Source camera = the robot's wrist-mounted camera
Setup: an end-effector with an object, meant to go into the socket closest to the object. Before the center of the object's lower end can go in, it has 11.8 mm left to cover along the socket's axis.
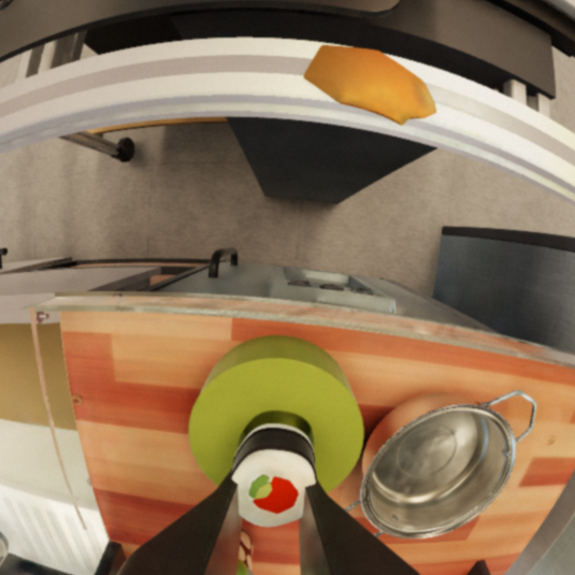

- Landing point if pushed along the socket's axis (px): (274, 442)

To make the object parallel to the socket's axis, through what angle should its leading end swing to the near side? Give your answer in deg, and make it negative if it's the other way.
11.4

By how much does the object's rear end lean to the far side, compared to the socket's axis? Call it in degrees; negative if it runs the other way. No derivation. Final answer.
-11.4
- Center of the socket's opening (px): (275, 443)
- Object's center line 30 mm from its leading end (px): (271, 493)
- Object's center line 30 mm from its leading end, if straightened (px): (271, 506)

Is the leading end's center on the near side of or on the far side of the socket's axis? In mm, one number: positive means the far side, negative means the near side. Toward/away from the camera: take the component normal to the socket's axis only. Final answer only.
-0.2
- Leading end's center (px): (274, 457)
